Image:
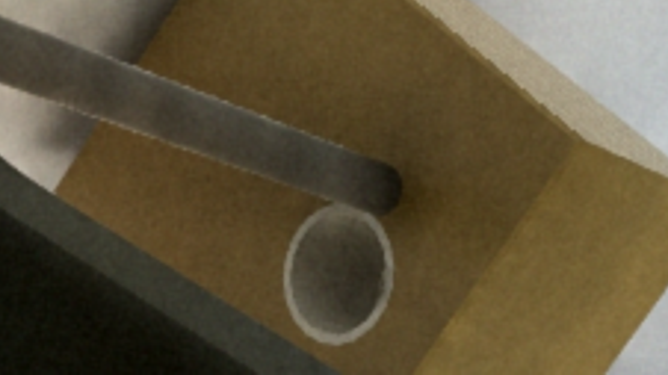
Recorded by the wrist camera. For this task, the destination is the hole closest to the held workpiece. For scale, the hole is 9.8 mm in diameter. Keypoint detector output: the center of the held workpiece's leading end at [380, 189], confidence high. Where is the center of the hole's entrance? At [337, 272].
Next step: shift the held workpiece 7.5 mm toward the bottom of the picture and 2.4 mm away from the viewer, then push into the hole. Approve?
Yes. It's already straight, so go ahead.
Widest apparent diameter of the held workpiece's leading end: 54 px
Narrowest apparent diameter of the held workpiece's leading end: 43 px
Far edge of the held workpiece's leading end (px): [359, 183]
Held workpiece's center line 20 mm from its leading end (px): [219, 130]
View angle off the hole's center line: 40°
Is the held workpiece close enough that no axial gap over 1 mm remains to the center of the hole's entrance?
Yes
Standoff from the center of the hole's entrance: 0.5 mm
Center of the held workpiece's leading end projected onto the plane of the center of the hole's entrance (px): [384, 191]
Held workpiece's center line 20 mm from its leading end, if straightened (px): [216, 128]
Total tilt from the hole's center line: 1°
